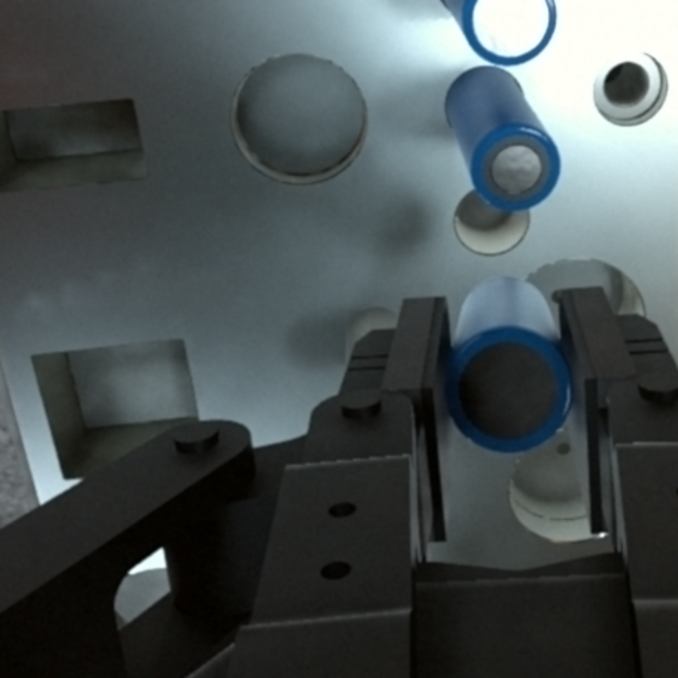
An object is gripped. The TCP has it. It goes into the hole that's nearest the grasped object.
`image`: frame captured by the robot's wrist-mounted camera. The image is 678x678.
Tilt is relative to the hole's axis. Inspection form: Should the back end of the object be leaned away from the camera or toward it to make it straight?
The back end should be leaned 20° away from the camera.

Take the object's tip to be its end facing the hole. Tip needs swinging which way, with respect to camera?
Toward the camera.

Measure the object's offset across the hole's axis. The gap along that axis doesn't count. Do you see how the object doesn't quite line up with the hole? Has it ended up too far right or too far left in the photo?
It's ended up too far left.

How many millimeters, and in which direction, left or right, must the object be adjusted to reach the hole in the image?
4.9 mm, right

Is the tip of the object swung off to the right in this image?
Yes.

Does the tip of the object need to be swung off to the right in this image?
No.

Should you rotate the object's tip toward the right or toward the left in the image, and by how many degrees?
Toward the left, 2°
